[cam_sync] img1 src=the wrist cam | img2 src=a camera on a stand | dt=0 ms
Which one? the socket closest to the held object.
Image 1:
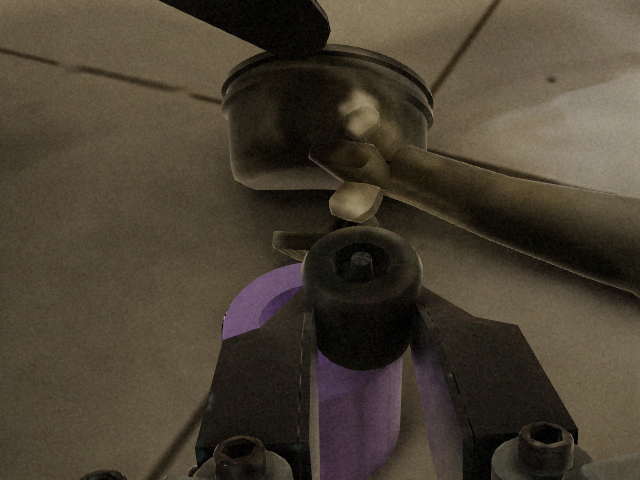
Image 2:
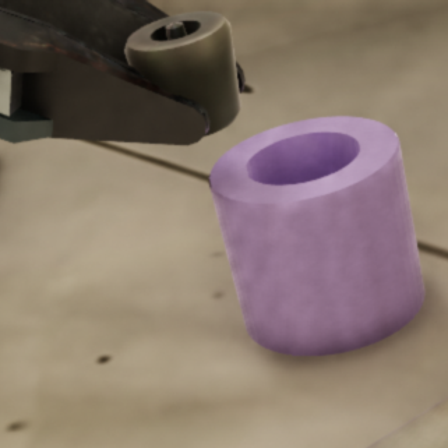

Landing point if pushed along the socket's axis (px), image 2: (213,183)
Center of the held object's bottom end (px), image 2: (197,122)
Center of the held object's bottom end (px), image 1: (362,336)
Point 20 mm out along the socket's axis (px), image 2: (282,64)
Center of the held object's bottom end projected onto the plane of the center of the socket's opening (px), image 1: (363,381)
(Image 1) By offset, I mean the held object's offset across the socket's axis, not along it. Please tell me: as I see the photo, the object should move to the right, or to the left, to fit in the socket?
To the left
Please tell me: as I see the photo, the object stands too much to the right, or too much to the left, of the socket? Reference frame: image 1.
Too much to the right
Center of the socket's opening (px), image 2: (302,157)
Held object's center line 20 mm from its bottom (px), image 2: (174,24)
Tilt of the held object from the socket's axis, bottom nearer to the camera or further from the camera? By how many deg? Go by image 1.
0°
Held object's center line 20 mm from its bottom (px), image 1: (361,257)
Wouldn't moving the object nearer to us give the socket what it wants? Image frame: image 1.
No
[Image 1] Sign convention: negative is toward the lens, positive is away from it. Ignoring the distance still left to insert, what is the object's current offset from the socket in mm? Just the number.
-15.7
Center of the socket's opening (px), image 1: (311,323)
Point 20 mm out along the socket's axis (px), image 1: (306,255)
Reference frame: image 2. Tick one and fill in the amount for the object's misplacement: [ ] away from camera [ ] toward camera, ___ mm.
Toward camera, 1.8 mm
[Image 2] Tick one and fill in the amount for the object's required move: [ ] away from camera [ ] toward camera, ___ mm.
Away from camera, 1.8 mm
